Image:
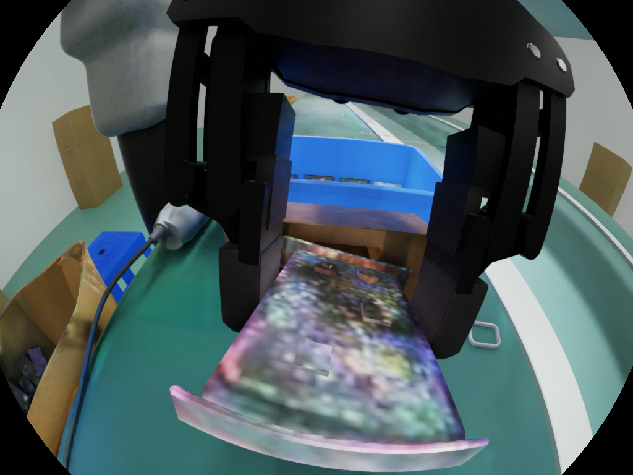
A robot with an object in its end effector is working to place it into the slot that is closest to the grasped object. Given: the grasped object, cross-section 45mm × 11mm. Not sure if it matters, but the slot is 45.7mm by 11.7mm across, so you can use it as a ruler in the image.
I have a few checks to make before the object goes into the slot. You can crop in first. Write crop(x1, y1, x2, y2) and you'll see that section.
crop(200, 155, 520, 475)
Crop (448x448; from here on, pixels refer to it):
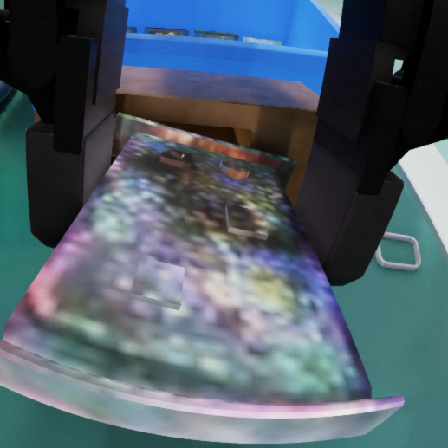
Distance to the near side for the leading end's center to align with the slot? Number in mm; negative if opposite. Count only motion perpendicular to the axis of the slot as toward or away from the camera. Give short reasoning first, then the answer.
Leading end at (202, 156), slot at (160, 143)
Gap along the axis ≈ 5.1 mm
Pushed straight in, it lands at (202, 148)
Its miss has a component of 0.7 px to the far side
Scale that way ≈ 3.59 px/mm
Offset = 0.7 / 3.59 = 0.2 mm
So: +0.2
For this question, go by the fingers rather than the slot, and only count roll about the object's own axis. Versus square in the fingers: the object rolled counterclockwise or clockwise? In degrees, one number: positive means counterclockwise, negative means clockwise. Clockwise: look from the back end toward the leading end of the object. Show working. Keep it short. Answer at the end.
Across its leading end, its midline runs from (113, 132) to (287, 178)
Square in the fingers, that would run from (111, 142) to (290, 169)
So it's rolled about 7° clockwise
So: -7
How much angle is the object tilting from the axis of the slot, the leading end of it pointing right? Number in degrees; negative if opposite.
+1
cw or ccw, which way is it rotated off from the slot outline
cw
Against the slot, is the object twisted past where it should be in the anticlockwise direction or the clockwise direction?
clockwise
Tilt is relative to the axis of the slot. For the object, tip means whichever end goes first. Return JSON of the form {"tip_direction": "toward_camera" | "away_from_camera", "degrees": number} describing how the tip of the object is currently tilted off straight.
{"tip_direction": "away_from_camera", "degrees": 4}
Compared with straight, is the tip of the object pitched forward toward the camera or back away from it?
The tip is pitched back away from the camera.
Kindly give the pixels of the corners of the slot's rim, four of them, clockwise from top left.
(75, 113), (252, 129), (245, 170), (76, 153)
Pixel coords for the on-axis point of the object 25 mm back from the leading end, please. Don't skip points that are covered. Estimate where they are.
(202, 208)
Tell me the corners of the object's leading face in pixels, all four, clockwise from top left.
(117, 111), (295, 158), (280, 197), (109, 152)
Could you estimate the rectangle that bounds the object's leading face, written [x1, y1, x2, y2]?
[109, 111, 295, 197]
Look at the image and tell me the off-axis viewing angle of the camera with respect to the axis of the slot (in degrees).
23°
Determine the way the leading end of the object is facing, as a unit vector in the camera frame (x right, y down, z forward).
[0.11, -0.23, 0.97]
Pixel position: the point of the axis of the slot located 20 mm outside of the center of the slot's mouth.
(150, 180)
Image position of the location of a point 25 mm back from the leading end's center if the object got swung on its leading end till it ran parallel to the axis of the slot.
(204, 216)
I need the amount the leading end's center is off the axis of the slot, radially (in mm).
10.8 mm
